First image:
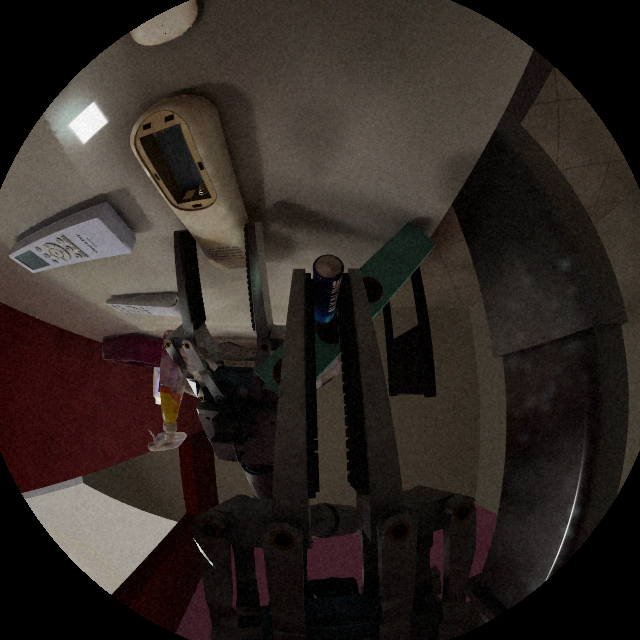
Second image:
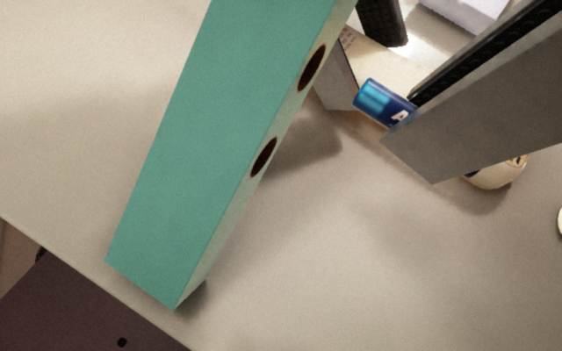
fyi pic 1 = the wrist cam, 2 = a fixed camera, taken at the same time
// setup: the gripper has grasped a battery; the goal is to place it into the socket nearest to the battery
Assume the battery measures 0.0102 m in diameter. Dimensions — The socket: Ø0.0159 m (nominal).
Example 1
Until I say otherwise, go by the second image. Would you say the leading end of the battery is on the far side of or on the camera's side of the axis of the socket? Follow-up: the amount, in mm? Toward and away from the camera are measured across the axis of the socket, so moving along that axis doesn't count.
Far side, 6 mm

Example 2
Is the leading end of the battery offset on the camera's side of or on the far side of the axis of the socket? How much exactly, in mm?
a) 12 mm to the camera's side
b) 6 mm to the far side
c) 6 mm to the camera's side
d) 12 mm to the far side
b

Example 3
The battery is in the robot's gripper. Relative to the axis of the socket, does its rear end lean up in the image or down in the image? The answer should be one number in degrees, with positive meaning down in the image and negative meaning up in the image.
1.7
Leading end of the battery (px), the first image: [323, 313]
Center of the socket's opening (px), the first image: [331, 328]
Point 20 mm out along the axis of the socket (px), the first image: [334, 317]
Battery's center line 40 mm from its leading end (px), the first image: [328, 271]
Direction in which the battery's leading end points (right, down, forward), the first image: [-0.03, 0.33, 0.94]
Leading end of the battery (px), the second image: [359, 90]
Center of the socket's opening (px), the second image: [311, 68]
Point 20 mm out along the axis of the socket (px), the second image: [367, 101]
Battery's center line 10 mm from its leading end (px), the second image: [386, 107]
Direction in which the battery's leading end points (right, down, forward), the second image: [-0.83, -0.55, 0.10]
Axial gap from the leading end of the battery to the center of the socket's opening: 16 mm
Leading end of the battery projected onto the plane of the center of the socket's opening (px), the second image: [317, 66]
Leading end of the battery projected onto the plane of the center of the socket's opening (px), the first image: [322, 322]

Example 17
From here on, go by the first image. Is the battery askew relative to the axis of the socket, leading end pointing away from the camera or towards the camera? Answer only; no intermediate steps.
Towards
